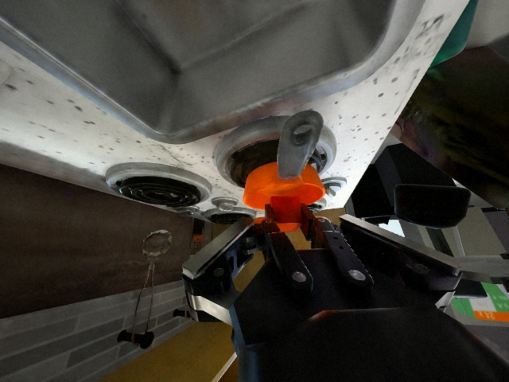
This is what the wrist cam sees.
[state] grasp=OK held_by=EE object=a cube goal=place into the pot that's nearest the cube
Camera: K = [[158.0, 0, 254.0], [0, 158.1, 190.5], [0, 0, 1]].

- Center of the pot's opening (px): (282, 199)
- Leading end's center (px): (282, 202)
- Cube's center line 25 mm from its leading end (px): (285, 224)
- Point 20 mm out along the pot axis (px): (284, 217)
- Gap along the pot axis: 2.9 mm
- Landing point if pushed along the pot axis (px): (282, 199)
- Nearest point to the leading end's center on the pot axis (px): (283, 202)
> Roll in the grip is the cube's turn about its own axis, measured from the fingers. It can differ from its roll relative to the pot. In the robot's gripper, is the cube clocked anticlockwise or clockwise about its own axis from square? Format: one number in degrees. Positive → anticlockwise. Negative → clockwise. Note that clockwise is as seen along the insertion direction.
-3
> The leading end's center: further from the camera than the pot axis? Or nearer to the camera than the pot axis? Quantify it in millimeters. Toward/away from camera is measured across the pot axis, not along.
Unclear from this view: probably between 10.0 mm nearer and 6.0 mm further. A closer look or another angle would help.
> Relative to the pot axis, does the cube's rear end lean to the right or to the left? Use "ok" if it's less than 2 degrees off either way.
ok
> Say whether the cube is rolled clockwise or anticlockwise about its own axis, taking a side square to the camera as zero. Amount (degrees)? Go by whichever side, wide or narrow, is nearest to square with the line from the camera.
Clockwise, 14 degrees
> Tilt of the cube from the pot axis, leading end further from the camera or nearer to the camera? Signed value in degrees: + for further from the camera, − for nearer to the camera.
8
